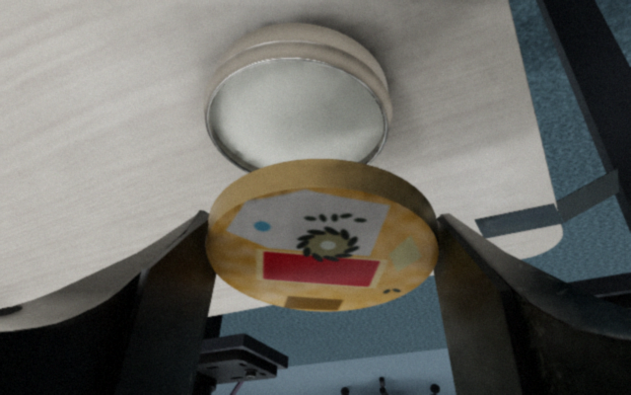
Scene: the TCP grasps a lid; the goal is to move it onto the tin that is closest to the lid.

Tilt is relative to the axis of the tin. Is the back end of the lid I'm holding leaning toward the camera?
Yes.

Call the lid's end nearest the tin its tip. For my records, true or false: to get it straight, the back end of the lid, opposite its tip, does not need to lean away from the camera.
False

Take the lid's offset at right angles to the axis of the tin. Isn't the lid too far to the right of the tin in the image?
Yes

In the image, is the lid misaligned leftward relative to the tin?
No
